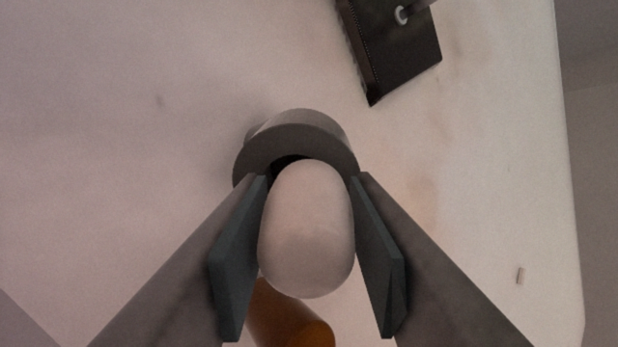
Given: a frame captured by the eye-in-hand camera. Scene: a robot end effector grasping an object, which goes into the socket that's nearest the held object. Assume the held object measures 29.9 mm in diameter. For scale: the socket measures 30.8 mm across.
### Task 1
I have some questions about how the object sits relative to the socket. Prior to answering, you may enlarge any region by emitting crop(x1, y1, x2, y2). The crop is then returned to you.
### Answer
crop(240, 110, 460, 330)
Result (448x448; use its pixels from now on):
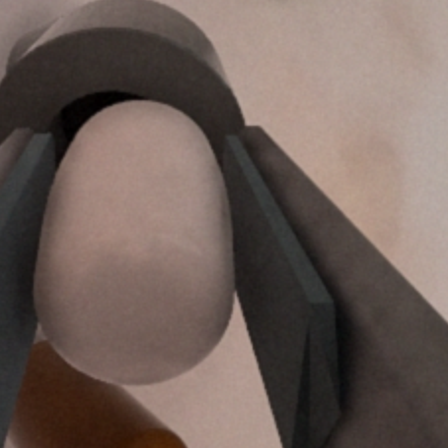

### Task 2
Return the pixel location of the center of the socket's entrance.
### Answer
(114, 160)

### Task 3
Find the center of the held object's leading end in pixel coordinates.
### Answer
(140, 170)

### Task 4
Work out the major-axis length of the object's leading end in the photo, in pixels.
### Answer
147 px

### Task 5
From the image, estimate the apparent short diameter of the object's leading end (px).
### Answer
135 px

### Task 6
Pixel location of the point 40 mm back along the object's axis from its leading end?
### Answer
(133, 299)

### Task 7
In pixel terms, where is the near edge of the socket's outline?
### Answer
(122, 91)

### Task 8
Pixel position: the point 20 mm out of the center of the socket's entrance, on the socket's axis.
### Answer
(104, 215)

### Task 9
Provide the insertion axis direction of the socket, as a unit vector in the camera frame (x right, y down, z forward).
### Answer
[0.04, -0.42, 0.91]

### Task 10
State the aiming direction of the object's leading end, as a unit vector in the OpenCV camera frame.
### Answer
[0.02, -0.30, 0.95]

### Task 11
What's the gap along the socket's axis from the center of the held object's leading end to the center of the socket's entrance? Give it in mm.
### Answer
4.3 mm

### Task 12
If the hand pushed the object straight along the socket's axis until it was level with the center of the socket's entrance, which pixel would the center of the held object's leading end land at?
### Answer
(141, 160)

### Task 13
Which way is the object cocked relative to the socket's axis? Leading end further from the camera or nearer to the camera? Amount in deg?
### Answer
further, 7 degrees

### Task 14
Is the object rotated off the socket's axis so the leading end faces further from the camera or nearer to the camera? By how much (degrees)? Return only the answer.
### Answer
further, 7 degrees

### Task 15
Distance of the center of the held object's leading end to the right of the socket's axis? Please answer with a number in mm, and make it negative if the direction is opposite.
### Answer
5.6

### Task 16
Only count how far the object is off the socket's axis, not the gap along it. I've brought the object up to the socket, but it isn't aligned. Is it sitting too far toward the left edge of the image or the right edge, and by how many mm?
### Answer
The right edge, 5.6 mm
